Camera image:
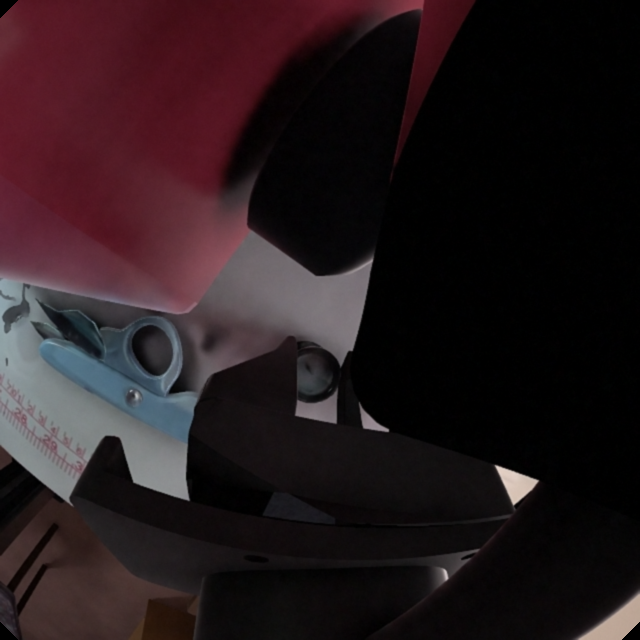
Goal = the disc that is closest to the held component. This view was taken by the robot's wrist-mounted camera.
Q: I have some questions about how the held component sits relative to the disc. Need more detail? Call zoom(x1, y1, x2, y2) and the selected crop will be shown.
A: zoom(260, 320, 370, 430)
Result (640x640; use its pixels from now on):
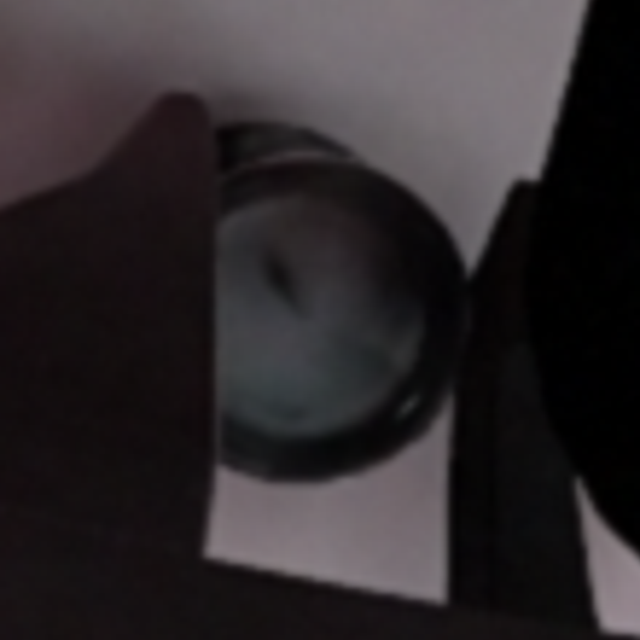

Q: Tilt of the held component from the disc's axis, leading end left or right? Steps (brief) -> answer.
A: Leading end at (305, 318)
10 mm back along its center line: (322, 343)
If it were straight, that would be at (339, 339)
The difference has a component of 16.1 px left
At about 12.85 px/mm, that's 16.1 / 12.85 = 1.3 mm
Its rear end leans asin(1.3 / 10) = 7° that way, so its leading end points right
Final answer: right
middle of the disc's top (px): (263, 289)
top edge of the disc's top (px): (262, 124)
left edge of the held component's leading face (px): (138, 320)
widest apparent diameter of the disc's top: 328 px
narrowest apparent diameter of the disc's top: 316 px
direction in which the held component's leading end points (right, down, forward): [-0.16, -0.01, 0.99]
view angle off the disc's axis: 16°
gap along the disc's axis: 15.6 mm
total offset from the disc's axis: 0.3 mm
